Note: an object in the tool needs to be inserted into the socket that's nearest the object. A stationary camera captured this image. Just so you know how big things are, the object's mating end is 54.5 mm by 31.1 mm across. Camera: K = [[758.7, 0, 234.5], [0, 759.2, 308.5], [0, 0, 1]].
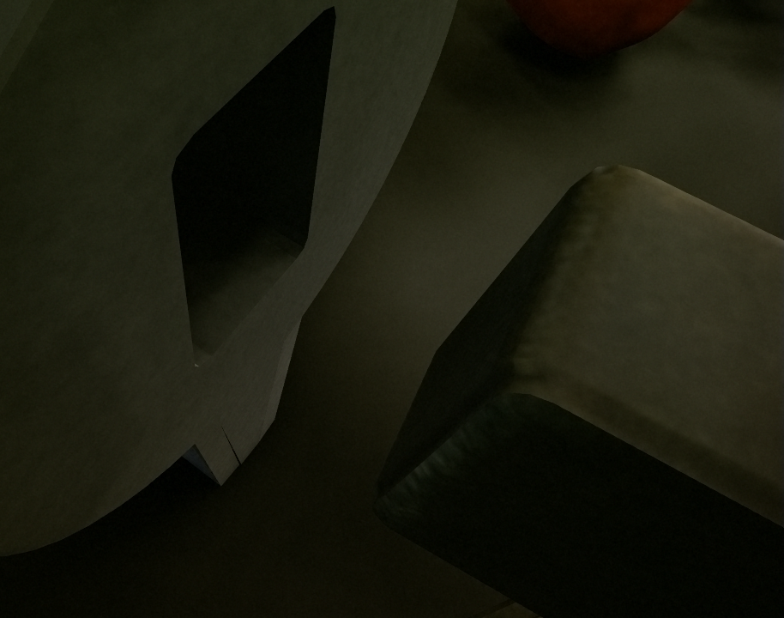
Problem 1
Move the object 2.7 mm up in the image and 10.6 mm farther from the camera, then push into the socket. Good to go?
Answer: No. Tilt the object's back end 4.9° down in the image and 9.5° closer to the camera, pivoting on its leading end. Then make that move, and push it straight in.
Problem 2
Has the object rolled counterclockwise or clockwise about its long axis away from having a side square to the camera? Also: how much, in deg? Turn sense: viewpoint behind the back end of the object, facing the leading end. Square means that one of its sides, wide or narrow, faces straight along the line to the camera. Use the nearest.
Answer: 30.9° clockwise
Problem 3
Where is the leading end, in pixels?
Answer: (451,360)
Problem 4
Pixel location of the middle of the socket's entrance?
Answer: (256,214)
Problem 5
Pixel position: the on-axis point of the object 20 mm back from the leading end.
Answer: (603,438)
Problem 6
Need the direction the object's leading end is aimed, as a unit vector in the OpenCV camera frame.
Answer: [-0.87, -0.46, 0.16]
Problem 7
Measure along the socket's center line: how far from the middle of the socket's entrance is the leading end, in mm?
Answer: 36.5 mm
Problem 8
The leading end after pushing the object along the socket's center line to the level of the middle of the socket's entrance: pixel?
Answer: (223,216)
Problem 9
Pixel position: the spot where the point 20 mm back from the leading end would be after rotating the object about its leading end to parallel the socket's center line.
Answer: (601,454)
